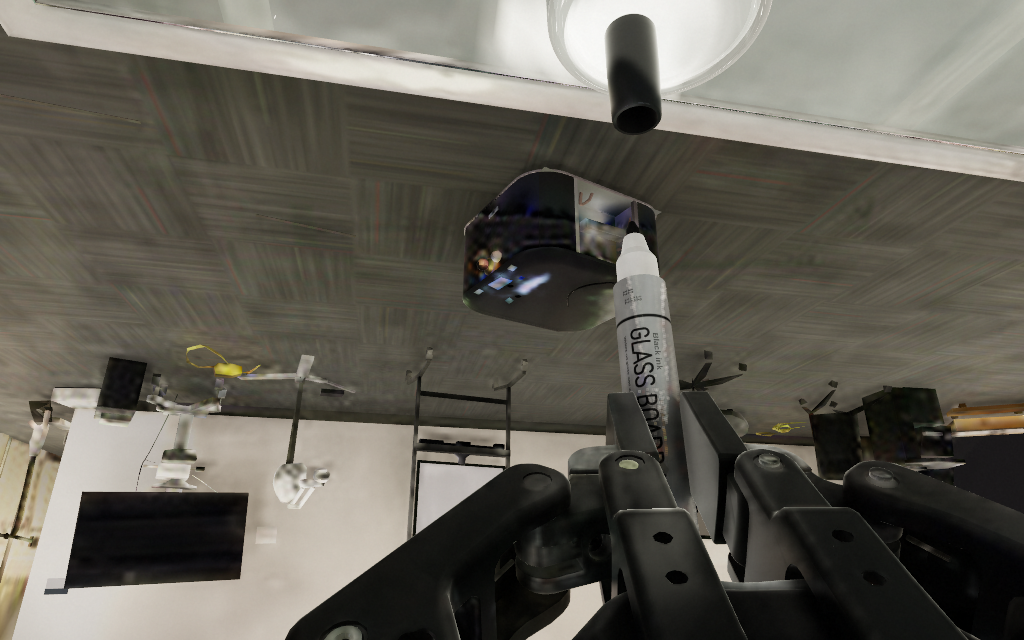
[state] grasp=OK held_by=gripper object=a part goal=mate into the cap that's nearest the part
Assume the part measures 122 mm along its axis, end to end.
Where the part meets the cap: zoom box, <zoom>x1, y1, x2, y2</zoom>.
<zoom>470, 40, 770, 340</zoom>
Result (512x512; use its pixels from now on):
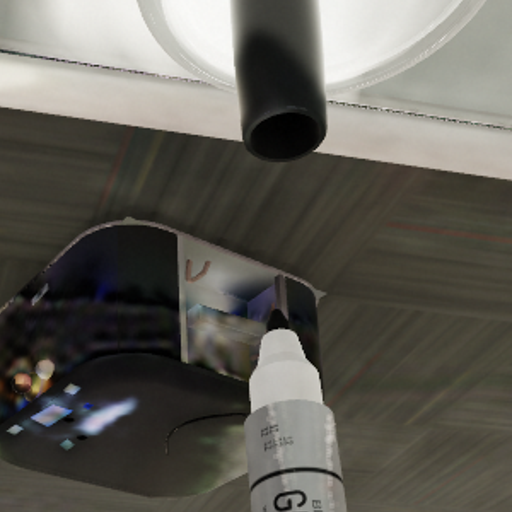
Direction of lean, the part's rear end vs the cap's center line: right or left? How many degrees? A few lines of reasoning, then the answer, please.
Leading end at (276, 310)
30 mm back along its center line: (292, 451)
If it were straight, that would be at (287, 458)
The difference has a component of 5.6 px right
At about 5.83 px/mm, that's 5.6 / 5.83 = 1.0 mm
Its rear end leans asin(1.0 / 30) = 2° that way, so its leading end points left
So: Right, 2°
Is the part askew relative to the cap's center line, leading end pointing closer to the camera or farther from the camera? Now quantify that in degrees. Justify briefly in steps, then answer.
If it were straight, the part would be seen about 60° from end-on
It's seen about 55° from end-on
Its rear end leans 60 - 55 = 5° closer to the camera, so its leading end points farther from the camera
So: Farther, 5°
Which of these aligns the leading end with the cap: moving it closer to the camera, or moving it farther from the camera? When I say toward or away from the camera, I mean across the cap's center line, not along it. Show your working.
Leading end at (276, 310), cap at (284, 136)
Gap along the axis ≈ 34.6 mm
Pushed straight in, it lands at (264, 159)
Its miss has a component of 19.9 px farther from the camera
Scale that way ≈ 3.31 px/mm
Offset = 19.9 / 3.31 = 6.0 mm
So: Closer
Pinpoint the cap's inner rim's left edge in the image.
(249, 141)
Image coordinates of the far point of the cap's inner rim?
(286, 158)
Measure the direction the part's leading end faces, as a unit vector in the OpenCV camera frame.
[-0.01, -0.89, 0.46]
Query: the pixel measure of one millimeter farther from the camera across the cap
3.4
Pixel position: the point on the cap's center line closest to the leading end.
(297, 291)
